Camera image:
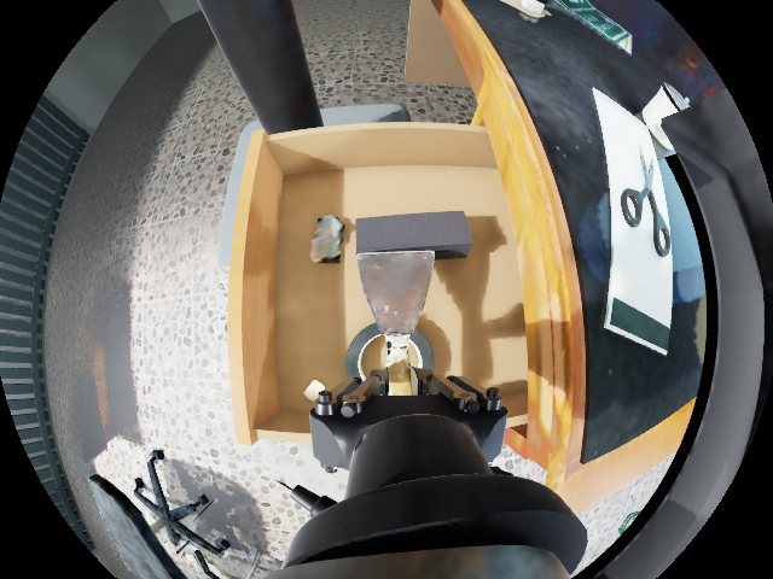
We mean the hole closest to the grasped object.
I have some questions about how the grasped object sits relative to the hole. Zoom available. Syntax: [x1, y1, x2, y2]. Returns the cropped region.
[270, 210, 560, 500]
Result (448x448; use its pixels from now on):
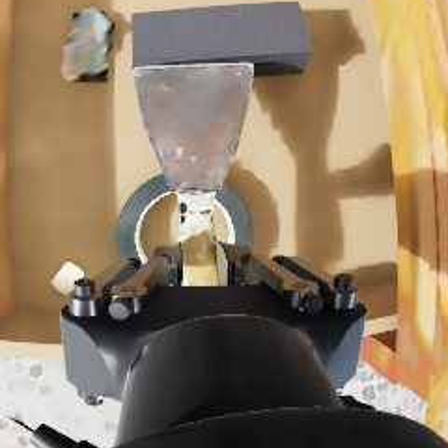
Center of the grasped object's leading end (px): [192, 64]
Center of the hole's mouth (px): [218, 66]
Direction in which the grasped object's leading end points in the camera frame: [-0.03, -0.96, 0.26]
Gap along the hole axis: 10.9 mm
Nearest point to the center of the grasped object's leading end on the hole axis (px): [220, 80]
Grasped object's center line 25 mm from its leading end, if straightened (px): [196, 100]
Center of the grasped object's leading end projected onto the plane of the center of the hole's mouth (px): [191, 49]

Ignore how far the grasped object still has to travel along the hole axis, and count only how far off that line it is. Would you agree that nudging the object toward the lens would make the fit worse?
Yes

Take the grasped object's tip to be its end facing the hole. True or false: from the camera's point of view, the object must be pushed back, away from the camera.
True

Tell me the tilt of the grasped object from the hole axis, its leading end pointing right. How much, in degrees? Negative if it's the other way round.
+3

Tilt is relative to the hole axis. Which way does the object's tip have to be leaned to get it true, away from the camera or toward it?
Away

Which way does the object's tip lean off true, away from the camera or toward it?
Toward
